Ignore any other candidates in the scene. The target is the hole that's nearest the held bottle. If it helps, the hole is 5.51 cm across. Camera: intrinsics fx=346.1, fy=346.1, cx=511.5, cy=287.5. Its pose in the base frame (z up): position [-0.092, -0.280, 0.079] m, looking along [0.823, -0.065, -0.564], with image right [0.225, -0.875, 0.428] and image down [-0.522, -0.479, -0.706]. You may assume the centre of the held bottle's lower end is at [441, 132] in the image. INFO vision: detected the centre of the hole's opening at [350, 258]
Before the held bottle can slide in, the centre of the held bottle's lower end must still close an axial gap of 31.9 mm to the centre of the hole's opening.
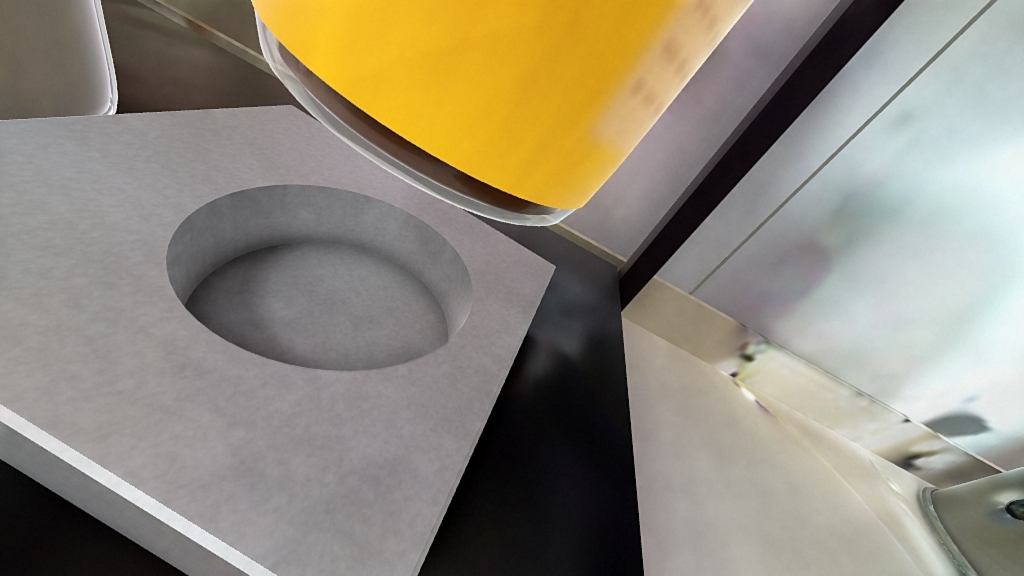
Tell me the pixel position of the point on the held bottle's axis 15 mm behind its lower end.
[485, 39]
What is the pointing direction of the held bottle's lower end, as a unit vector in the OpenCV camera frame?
[-0.53, 0.67, 0.51]
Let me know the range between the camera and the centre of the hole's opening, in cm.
8.1 cm
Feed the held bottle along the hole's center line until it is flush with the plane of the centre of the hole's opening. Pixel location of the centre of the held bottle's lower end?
[395, 271]
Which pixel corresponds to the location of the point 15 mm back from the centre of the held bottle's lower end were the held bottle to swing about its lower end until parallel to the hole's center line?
[473, 32]
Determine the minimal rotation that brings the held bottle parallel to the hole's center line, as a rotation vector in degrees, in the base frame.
[-6, -3, 0]
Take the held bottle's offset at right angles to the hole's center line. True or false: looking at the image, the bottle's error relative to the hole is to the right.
True
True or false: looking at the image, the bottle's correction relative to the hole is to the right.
False
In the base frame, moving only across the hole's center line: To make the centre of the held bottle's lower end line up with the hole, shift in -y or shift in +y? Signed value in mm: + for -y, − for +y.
-8.8
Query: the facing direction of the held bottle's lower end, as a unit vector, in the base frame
[-0.05, 0.11, -0.99]
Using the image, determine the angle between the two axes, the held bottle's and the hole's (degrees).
7 degrees
